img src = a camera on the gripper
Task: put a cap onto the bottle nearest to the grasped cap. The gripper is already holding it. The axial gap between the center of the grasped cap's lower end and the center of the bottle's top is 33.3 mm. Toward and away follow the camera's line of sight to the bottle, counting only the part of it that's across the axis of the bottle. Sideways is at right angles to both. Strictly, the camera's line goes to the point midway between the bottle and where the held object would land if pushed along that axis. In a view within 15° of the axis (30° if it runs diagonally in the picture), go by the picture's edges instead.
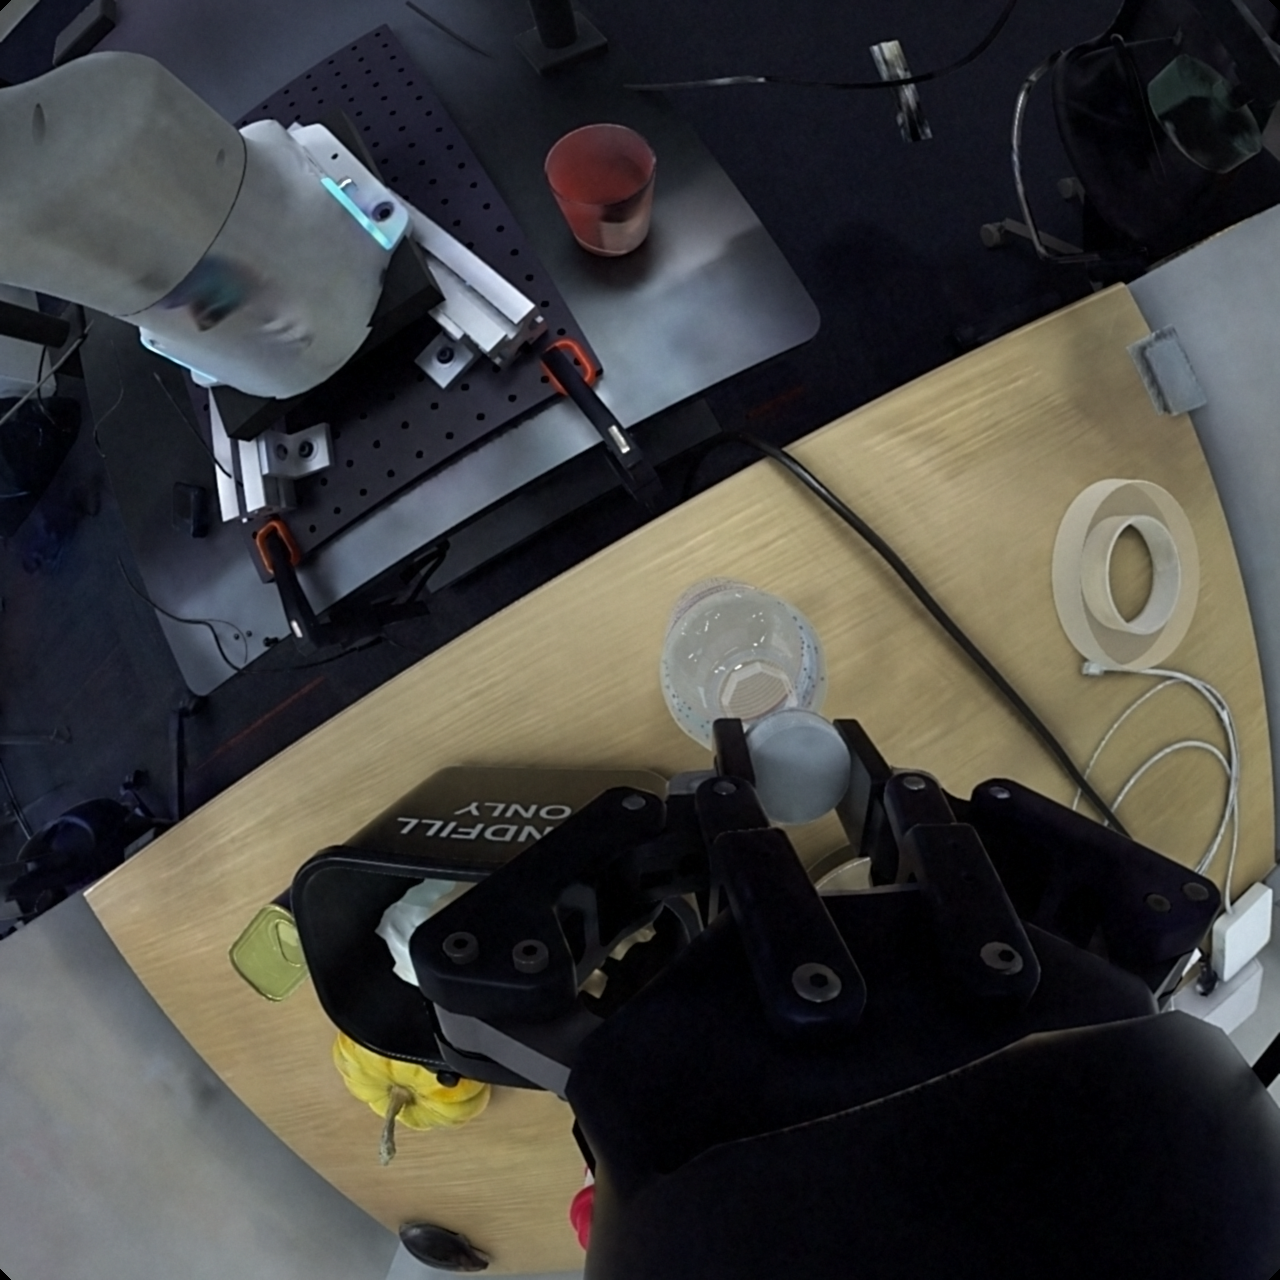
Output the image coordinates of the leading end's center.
(789, 759)
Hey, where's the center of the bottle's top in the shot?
(761, 703)
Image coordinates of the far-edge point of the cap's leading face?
(812, 802)
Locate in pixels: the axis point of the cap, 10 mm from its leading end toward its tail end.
(797, 772)
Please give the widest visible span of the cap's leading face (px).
110
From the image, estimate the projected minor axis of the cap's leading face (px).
101
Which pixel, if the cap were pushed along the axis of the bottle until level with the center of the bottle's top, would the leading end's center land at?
(771, 724)
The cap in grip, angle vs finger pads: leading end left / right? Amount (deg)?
0°
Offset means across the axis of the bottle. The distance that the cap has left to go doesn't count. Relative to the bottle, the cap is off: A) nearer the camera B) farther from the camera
B
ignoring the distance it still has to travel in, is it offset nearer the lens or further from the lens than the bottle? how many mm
further from the lens, 7.6 mm
